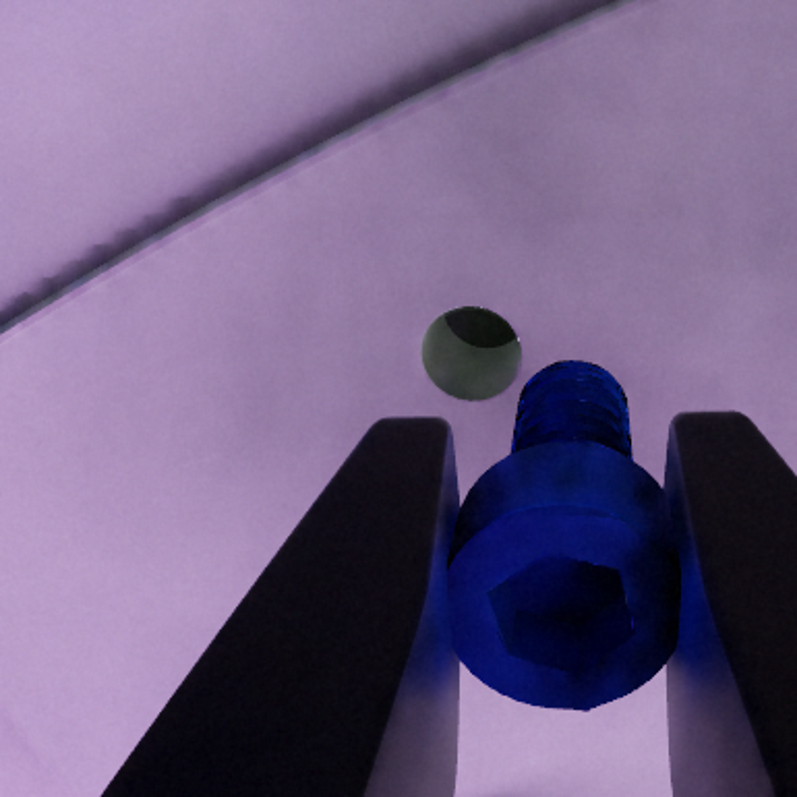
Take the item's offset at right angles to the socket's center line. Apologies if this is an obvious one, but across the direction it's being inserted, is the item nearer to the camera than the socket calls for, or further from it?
nearer
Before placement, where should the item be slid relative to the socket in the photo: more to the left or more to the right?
It should be slid more to the left.
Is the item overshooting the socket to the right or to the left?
right
